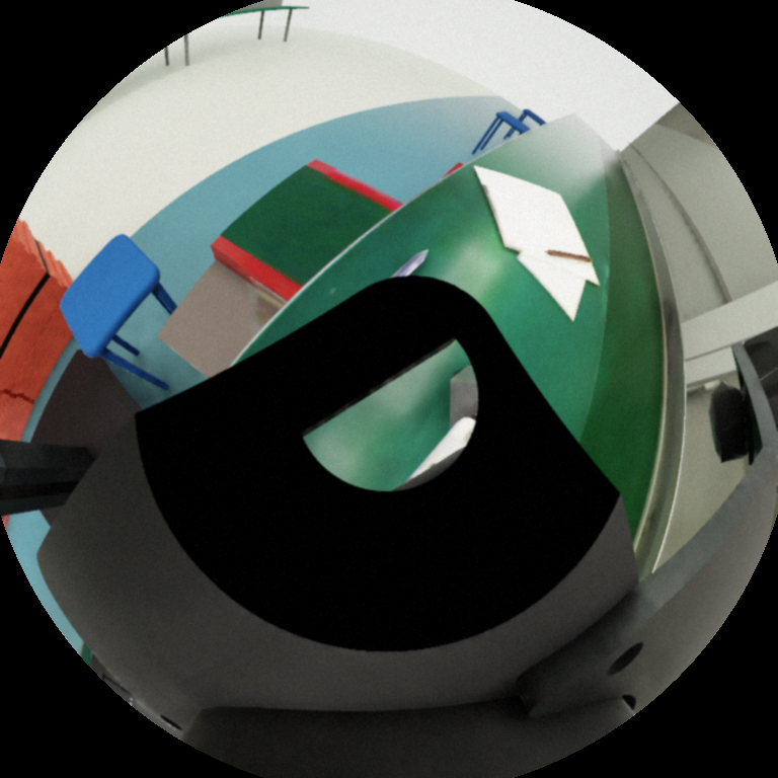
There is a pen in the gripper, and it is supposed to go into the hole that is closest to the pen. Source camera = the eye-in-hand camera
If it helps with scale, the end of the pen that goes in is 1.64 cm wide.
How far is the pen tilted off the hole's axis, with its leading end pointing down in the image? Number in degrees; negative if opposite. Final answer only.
0

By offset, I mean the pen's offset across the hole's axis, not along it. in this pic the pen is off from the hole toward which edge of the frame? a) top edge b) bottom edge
b

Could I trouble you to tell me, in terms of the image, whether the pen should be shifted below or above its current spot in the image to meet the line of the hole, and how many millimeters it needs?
Above, 3 mm
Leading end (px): (476, 415)
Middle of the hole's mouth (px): (482, 412)
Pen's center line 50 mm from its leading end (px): (450, 452)
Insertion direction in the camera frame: [0.54, -0.32, 0.78]
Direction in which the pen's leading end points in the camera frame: [0.54, -0.33, 0.78]
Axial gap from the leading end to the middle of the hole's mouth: 1 mm
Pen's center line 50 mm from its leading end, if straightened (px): (450, 451)
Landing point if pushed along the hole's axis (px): (477, 415)
